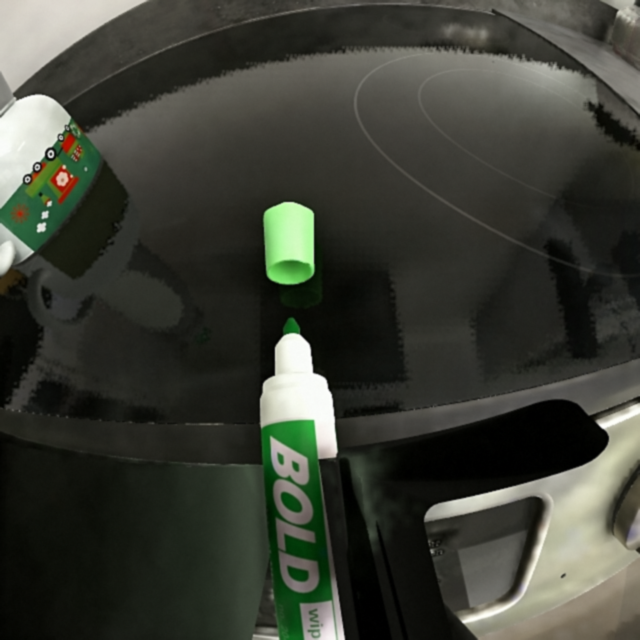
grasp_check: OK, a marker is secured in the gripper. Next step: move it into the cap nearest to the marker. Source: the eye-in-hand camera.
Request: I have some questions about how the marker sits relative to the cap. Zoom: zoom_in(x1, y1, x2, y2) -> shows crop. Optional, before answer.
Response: zoom_in(140, 210, 390, 460)
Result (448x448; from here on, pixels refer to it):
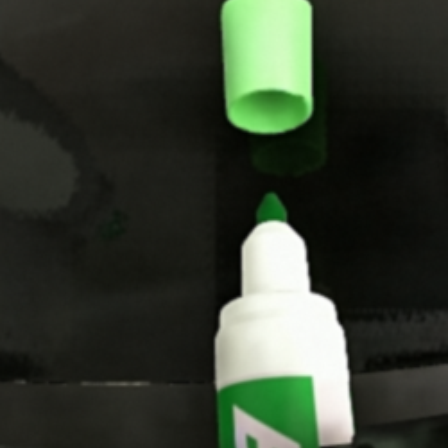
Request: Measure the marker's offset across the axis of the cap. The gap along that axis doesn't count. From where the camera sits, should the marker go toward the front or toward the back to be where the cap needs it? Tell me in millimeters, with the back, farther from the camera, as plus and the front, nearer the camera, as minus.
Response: +7.5 mm
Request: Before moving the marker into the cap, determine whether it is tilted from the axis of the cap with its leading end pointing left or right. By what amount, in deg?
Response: 0.5 degrees left
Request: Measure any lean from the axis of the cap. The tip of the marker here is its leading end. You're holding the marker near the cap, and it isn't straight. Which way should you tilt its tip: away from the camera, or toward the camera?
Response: toward
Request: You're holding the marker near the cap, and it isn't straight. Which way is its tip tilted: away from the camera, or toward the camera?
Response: away
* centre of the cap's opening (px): [269, 112]
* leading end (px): [270, 195]
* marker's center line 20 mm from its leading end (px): [278, 318]
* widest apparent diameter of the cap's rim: 78 px
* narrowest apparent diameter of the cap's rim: 41 px
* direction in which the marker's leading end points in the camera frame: [-0.10, -0.84, 0.53]
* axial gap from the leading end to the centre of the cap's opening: 19.7 mm
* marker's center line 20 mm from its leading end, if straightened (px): [277, 324]
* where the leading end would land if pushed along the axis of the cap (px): [266, 89]
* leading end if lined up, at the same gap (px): [273, 213]
